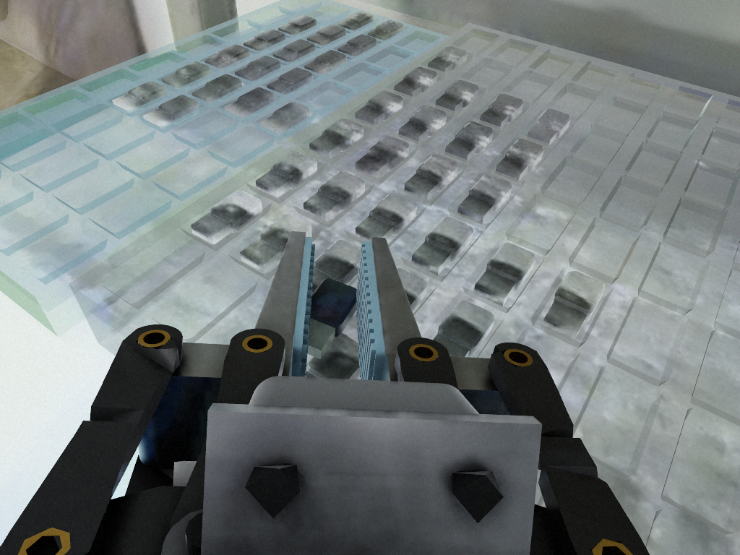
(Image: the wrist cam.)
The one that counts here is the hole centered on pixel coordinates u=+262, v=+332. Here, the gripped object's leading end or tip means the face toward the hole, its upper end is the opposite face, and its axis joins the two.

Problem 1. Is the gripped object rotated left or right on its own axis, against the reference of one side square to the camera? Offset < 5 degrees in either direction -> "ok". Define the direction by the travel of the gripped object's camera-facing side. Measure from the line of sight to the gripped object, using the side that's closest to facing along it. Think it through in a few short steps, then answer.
Across its leading end, its midline runs from (304, 316) to (343, 331)
Square to the camera, that would run from (302, 322) to (345, 325)
So it's rolled about 24° left
Final answer: left
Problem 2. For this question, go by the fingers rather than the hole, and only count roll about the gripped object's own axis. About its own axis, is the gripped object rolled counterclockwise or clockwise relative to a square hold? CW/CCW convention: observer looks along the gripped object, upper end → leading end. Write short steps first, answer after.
Across its leading end, its midline runs from (304, 316) to (343, 331)
Square in the fingers, that would run from (302, 322) to (345, 324)
So it's rolled about 25° clockwise
Final answer: clockwise
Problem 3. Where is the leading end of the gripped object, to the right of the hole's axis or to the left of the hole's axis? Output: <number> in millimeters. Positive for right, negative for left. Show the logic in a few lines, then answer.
Leading end at (324, 323), hole at (262, 332)
Gap along the axis ≈ 5.5 mm
Pushed straight in, it lands at (324, 334)
Its miss has a component of 61.3 px right
Scale that way ≈ 2.99 px/mm
Offset = 61.3 / 2.99 = 20.5 mm
Final answer: 20.5
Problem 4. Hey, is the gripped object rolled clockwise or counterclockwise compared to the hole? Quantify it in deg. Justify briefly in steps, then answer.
Across its leading end, its midline runs from (304, 316) to (343, 331)
Matched to the hole, that would run from (307, 313) to (341, 334)
So it's rolled about 11° counterclockwise
Final answer: 11 degrees counterclockwise
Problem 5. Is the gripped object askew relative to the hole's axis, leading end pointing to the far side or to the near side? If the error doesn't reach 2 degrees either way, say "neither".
neither
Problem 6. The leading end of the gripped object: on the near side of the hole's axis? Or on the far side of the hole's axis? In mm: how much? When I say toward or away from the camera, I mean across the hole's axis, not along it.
3.7 mm to the near side
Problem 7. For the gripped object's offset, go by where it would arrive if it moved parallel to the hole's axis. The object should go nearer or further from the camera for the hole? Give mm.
Further, 3.7 mm.
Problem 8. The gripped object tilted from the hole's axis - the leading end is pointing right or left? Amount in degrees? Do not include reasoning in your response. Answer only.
4 degrees left
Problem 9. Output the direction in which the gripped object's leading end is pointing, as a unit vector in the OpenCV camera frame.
[-0.10, 0.71, 0.69]
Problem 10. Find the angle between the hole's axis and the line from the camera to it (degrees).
40
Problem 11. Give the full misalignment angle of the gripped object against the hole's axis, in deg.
4
